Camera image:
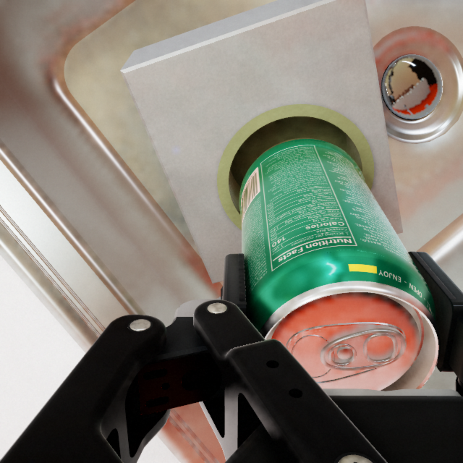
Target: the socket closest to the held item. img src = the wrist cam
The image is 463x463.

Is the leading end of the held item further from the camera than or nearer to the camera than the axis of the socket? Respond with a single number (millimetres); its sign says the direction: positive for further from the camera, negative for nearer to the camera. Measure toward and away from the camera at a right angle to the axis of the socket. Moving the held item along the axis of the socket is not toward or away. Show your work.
Leading end at (300, 191), socket at (295, 181)
Gap along the axis ≈ 3.1 mm
Pushed straight in, it lands at (299, 188)
Its miss has a component of 8.1 px further from the camera
Scale that way ≈ 1.97 px/mm
Offset = 8.1 / 1.97 = 4.1 mm
=> 4.1
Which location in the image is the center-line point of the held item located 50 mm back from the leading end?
(316, 254)
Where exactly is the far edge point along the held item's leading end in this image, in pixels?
(313, 238)
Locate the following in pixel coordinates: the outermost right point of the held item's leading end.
(357, 175)
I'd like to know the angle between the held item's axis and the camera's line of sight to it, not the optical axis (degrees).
28 deg
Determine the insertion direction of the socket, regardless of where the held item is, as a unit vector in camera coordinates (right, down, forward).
[-0.02, -0.53, 0.85]
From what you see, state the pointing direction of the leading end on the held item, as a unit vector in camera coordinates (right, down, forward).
[0.00, -0.52, 0.85]
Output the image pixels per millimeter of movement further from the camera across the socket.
2.0
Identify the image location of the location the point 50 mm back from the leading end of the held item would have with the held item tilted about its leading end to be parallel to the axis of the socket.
(318, 255)
